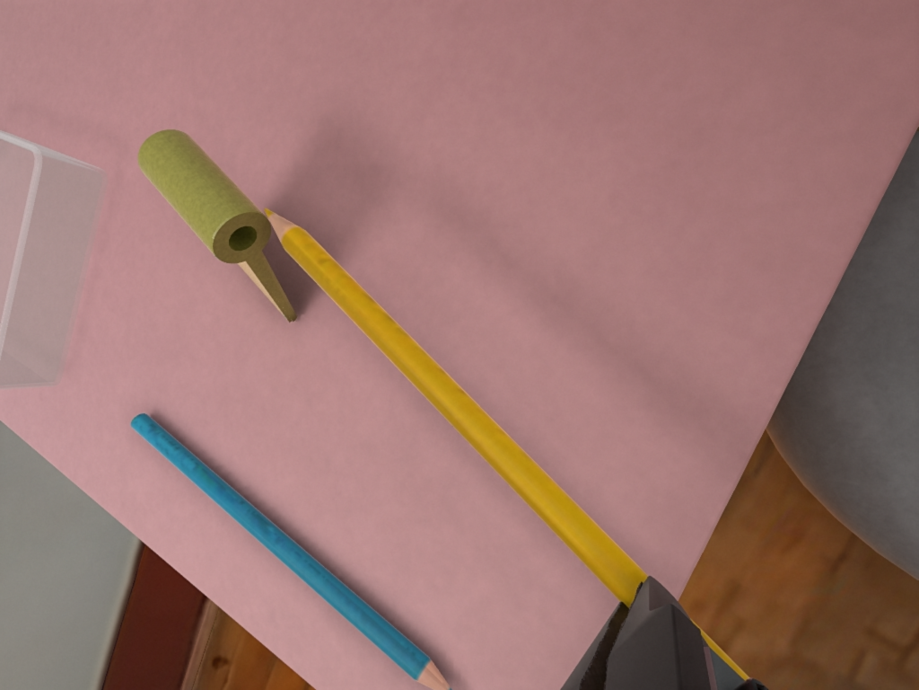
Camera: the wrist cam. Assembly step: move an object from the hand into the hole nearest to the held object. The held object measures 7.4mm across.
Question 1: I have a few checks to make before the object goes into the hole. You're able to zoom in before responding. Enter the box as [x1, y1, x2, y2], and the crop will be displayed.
[180, 120, 340, 280]
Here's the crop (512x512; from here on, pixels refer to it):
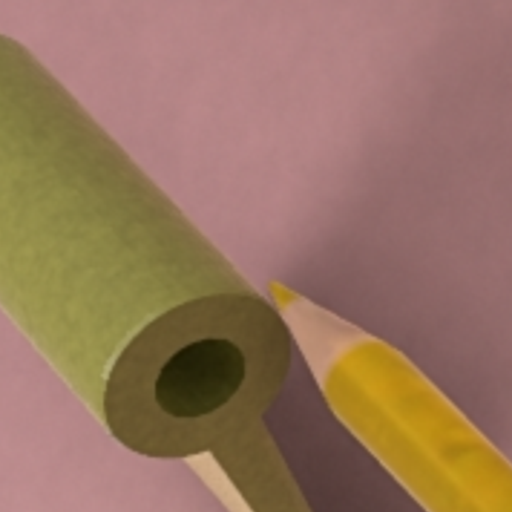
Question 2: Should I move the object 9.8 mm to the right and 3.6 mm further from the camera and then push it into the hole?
No. That move goes the wrong way. Move the object 9.8 mm to the left and 3.6 mm further from the camera. Then push it straight in.
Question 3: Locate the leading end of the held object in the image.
[271, 284]
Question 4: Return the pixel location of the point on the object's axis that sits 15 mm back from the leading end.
[375, 390]
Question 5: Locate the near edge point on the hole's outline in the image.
[175, 352]
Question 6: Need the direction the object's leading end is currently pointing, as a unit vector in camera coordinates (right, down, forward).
[-0.68, -0.66, 0.31]
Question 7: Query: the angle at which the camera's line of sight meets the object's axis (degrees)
48
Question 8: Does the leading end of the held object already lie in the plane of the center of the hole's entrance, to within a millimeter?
Yes
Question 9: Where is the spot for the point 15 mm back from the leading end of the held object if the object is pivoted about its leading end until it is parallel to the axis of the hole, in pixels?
[375, 392]
